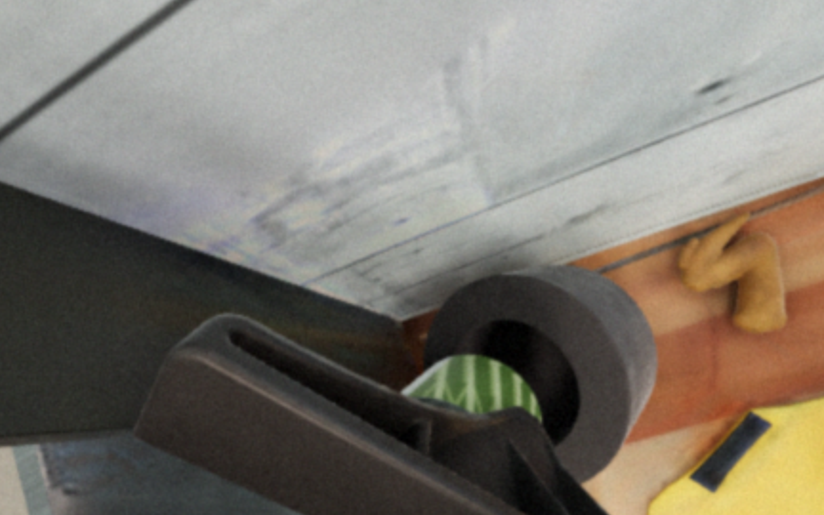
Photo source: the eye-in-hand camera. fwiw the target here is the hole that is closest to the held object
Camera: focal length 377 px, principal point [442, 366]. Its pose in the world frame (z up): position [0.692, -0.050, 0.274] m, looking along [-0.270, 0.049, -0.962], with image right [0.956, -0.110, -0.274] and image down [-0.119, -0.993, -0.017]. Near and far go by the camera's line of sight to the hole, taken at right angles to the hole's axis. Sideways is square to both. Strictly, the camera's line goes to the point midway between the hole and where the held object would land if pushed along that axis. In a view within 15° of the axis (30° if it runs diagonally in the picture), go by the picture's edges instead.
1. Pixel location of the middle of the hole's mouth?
[508, 389]

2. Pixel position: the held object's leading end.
[473, 417]

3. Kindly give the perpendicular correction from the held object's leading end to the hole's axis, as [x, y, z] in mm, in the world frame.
[12.2, 8.6, 8.2]

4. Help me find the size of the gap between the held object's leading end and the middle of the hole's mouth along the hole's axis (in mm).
14.0 mm

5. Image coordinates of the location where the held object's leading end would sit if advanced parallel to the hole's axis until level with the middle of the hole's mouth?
[488, 407]

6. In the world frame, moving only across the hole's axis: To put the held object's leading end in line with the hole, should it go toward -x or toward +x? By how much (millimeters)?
+x, 12.2 mm

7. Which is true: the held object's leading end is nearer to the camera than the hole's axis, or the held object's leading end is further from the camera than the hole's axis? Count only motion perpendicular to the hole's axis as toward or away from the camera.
Further

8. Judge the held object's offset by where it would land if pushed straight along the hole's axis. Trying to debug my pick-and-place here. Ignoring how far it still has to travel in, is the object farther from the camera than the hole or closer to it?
Farther

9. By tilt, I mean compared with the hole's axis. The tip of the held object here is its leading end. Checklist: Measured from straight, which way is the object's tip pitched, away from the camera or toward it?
The tip is pitched 13° away from the camera.

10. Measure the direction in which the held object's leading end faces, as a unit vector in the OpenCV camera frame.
[0.35, -0.31, 0.88]

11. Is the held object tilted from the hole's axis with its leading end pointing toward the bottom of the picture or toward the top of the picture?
Up

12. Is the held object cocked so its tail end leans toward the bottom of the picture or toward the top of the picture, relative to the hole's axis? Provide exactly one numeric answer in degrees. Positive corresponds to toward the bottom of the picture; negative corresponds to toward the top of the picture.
+11

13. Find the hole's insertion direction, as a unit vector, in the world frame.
[0.41, 0.25, -0.88]

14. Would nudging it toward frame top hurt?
No

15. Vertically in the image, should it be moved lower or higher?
Higher
